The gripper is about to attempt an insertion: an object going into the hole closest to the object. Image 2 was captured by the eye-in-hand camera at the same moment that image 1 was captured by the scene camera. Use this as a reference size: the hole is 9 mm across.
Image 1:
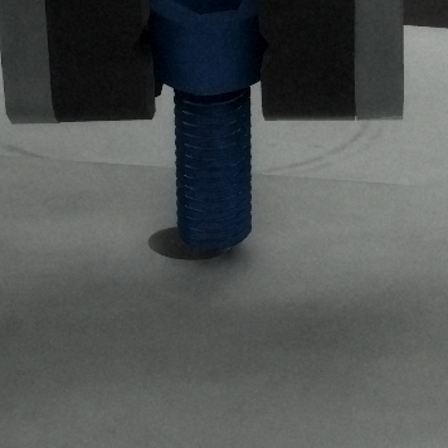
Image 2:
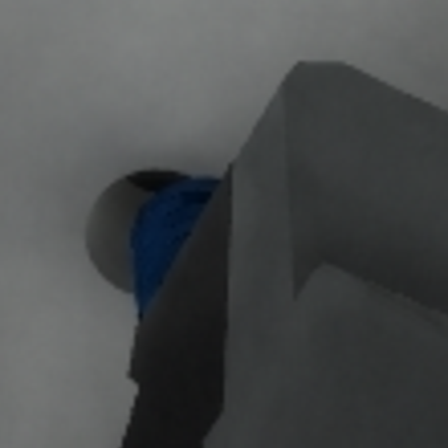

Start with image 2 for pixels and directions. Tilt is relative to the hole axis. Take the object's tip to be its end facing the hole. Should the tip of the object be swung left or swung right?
It should be swung right.

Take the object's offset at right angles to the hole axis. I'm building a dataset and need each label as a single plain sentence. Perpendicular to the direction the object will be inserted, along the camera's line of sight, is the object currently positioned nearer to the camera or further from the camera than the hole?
It is positioned nearer to the camera.

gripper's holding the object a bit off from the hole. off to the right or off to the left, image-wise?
to the right

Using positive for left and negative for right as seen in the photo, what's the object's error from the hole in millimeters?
-2.5 mm

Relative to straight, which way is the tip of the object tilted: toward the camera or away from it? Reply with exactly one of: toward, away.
toward

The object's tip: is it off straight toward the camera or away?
Toward, by 7°.
